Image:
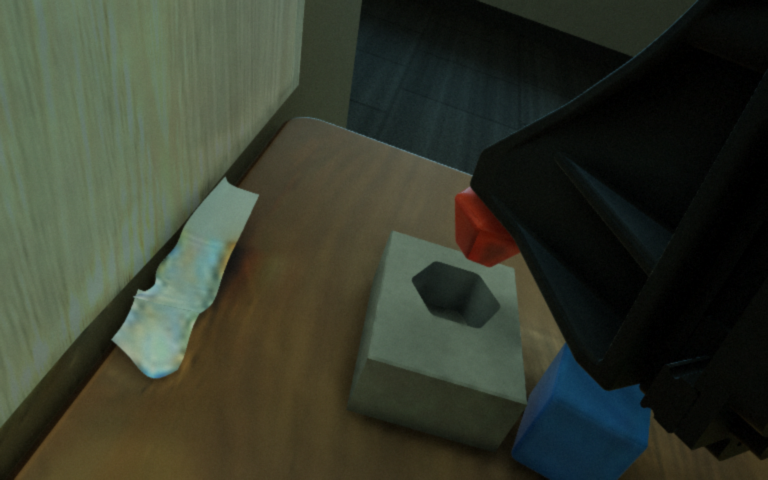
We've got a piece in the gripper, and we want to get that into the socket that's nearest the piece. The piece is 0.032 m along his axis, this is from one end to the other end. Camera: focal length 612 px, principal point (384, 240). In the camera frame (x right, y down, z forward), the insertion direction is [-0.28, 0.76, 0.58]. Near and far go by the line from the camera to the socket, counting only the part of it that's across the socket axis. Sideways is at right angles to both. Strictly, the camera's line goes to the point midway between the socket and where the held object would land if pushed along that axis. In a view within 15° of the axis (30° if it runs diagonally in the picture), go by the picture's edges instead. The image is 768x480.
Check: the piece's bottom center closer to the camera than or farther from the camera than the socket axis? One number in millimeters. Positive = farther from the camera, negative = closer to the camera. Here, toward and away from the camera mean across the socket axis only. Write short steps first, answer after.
Bottom at (477, 250), socket at (456, 293)
Gap along the axis ≈ 20.5 mm
Pushed straight in, it lands at (454, 297)
Its miss has a component of 4.6 px closer to the camera
Scale that way ≈ 1.85 px/mm
Offset = 4.6 / 1.85 = 2.5 mm
=> -2.5

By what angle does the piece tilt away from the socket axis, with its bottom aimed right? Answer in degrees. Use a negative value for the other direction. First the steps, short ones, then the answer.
Bottom at (477, 250)
10 mm back along its center line: (492, 226)
If it were straight, that would be at (490, 225)
The difference has a component of 2.9 px right
At about 3.37 px/mm, that's 2.9 / 3.37 = 0.9 mm
Its top leans asin(0.9 / 10) = 5° that way, so its bottom points left
=> -5

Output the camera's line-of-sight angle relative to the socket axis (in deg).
53

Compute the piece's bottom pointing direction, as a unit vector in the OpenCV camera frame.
[-0.36, 0.73, 0.58]
